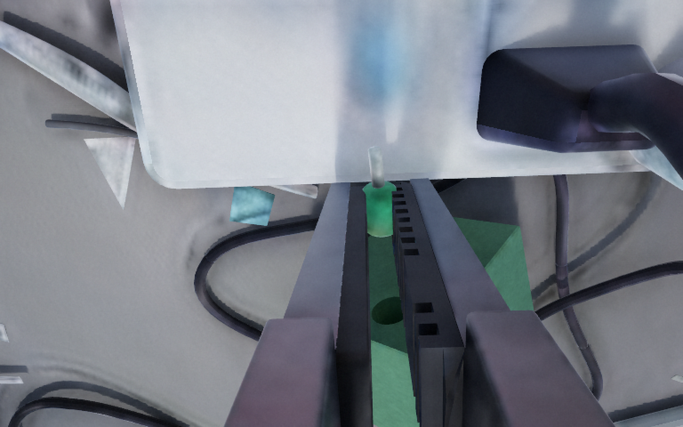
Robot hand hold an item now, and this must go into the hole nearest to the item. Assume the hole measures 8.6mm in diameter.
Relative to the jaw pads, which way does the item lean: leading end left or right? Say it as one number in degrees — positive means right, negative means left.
4
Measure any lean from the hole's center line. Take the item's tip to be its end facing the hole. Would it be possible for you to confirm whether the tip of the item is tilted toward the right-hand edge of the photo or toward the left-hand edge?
It is tilted toward the left-hand edge.
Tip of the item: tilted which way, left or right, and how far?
10° to the left
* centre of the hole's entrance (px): (391, 310)
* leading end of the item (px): (383, 229)
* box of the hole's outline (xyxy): [371, 296, 411, 324]
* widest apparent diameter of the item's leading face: 36 px
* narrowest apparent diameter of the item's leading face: 18 px
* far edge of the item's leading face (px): (380, 221)
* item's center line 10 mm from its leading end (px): (378, 182)
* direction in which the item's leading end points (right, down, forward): [0.13, 0.88, 0.45]
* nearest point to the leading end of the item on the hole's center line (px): (365, 234)
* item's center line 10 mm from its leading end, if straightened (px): (368, 184)
